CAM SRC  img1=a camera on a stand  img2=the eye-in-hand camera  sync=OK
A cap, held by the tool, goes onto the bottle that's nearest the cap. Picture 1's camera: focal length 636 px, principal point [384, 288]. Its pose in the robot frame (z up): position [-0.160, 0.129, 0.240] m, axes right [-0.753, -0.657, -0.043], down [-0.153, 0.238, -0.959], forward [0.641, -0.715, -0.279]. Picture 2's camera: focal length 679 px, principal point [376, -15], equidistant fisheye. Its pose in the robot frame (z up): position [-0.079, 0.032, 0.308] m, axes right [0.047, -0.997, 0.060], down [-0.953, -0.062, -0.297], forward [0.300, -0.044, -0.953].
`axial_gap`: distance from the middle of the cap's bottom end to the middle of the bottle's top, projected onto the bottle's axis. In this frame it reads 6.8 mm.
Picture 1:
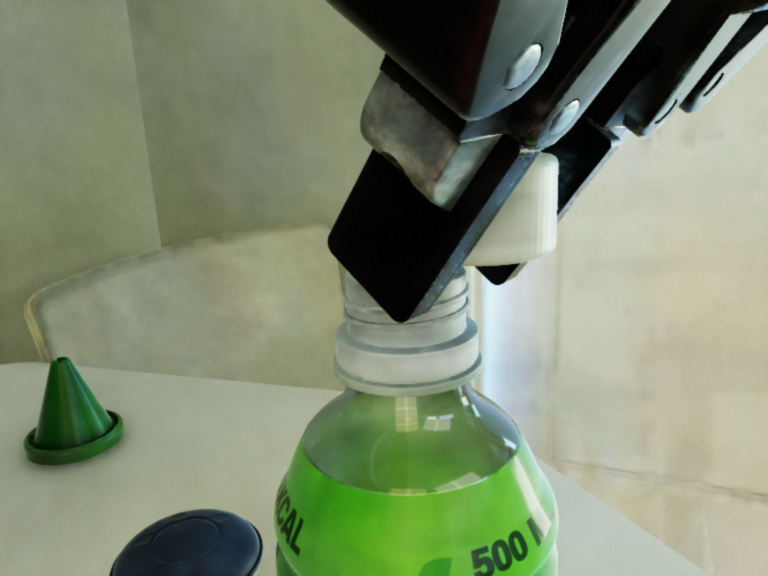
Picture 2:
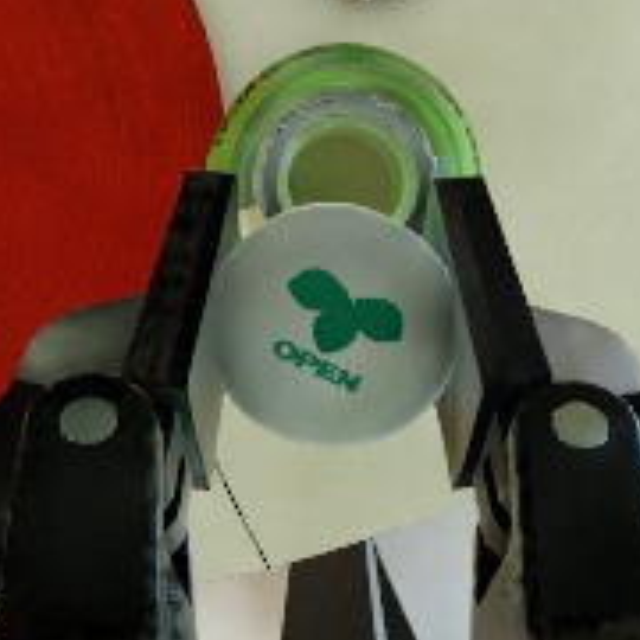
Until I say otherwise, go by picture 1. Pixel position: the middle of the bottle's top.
[405, 270]
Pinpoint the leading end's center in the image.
[472, 249]
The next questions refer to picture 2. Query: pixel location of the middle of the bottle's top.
[347, 182]
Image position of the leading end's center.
[331, 308]
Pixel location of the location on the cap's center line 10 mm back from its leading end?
[332, 321]
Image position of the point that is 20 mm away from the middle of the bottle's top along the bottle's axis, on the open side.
[351, 180]
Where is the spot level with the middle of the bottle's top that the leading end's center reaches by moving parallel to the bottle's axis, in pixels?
[331, 300]
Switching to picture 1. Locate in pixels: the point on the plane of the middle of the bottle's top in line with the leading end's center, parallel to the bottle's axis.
[473, 284]
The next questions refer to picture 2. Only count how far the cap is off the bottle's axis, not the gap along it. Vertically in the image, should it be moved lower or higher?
Higher
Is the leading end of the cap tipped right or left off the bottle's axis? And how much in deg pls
1 degree left
